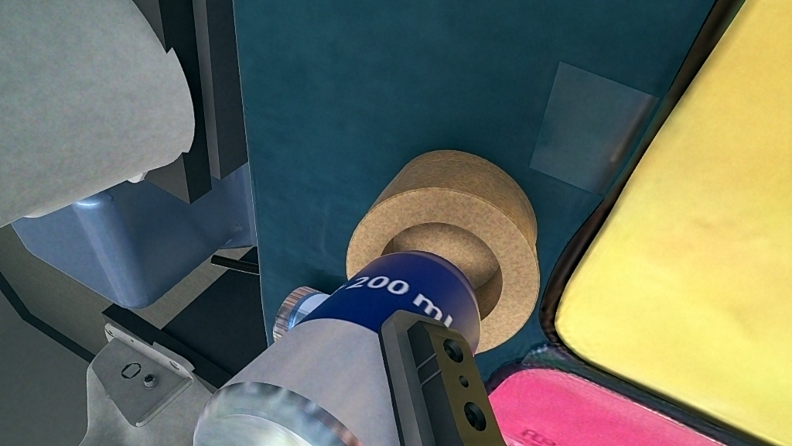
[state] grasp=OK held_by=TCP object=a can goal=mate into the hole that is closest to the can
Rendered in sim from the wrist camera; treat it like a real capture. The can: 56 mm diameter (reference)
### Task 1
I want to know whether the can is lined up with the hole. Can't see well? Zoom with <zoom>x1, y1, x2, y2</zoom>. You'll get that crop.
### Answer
<zoom>150, 46, 550, 446</zoom>
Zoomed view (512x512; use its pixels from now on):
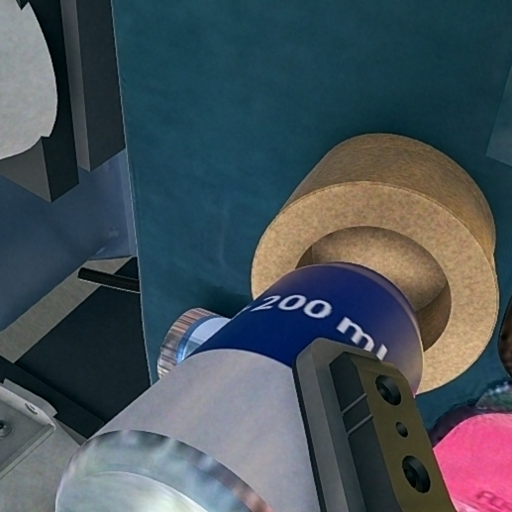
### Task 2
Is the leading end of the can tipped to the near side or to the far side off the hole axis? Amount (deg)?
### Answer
4° to the far side
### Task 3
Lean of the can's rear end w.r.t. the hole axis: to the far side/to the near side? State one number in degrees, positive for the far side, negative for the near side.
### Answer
-4
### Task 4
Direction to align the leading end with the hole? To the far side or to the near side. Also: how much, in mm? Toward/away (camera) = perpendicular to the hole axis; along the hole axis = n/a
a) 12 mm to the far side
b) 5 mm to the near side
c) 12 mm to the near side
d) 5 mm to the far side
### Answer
b
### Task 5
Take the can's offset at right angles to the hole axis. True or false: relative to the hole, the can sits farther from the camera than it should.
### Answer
True
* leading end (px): (347, 330)
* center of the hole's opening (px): (368, 299)
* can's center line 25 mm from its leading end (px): (320, 368)
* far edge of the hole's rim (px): (351, 361)
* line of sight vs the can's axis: 34°
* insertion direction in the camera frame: [0.22, -0.40, 0.89]
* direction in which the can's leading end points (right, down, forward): [0.38, -0.28, 0.88]
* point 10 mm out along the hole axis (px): (364, 314)
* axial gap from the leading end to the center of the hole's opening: 14 mm
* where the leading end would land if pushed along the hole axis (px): (354, 307)
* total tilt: 11°
